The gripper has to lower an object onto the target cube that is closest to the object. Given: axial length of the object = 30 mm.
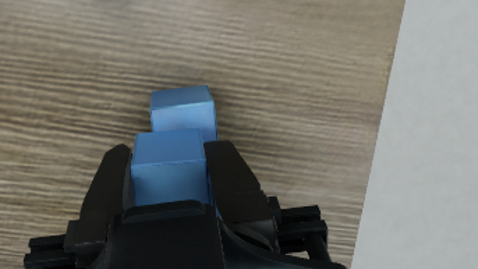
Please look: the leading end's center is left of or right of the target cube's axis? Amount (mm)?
left, 7.3 mm
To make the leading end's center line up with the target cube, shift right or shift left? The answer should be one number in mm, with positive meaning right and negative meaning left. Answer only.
7.3
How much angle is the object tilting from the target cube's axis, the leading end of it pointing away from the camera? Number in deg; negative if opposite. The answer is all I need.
-4
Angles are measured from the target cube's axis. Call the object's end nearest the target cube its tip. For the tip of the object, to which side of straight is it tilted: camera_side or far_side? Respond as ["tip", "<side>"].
["tip", "camera_side"]
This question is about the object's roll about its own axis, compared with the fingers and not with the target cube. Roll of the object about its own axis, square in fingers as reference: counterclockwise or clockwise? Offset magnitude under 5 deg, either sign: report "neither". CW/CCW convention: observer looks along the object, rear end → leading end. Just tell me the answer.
neither
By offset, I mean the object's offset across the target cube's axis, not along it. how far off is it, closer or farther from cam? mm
farther, 8.7 mm
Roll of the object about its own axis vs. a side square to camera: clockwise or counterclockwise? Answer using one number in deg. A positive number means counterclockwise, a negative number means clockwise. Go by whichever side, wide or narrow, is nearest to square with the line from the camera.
5
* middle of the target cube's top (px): x=185, y=136
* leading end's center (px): x=171, y=158
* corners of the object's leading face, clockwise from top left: x=135, y=132, x=200, y=126, x=206, y=183, x=142, y=189
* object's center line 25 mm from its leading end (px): x=171, y=189
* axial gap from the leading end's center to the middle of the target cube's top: 3.1 mm
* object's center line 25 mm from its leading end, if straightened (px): x=171, y=185
